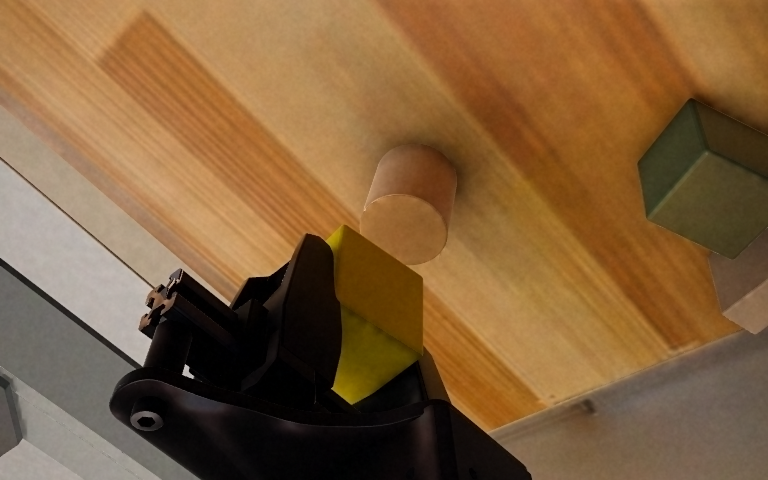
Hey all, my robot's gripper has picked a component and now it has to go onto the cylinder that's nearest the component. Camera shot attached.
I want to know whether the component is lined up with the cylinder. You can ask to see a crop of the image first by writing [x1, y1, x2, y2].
[160, 90, 550, 480]
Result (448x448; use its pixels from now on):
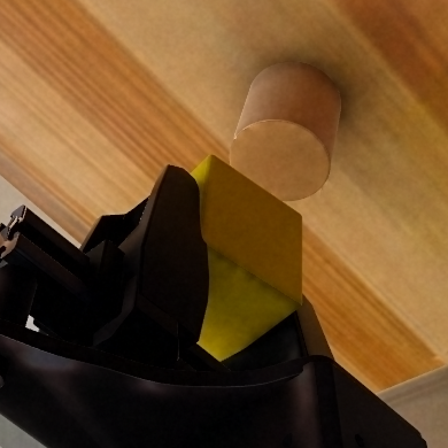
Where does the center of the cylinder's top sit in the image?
(279, 163)
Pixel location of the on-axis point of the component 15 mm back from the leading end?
(213, 264)
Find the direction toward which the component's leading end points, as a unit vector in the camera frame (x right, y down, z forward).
[0.04, -0.62, 0.78]
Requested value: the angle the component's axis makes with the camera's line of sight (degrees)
42 degrees
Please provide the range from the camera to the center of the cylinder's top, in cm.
23.1 cm
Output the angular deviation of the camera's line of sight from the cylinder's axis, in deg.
39 degrees
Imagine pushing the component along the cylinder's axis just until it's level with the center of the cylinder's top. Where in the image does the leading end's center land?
(246, 132)
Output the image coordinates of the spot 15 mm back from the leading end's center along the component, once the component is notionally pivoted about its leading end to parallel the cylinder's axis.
(204, 263)
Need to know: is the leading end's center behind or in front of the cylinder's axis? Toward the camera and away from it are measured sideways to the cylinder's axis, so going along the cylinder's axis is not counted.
In front
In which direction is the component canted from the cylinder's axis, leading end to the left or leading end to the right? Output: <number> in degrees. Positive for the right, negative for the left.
-7
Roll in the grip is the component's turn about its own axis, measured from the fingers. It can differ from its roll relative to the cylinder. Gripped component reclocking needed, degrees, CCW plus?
-10°
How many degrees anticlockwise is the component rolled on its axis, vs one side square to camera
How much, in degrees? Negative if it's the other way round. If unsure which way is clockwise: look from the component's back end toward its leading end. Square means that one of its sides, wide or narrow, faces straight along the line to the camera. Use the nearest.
-34
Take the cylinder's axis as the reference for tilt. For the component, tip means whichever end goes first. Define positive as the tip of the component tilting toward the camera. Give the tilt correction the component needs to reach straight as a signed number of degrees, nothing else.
2
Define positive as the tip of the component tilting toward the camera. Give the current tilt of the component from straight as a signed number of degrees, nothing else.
-2
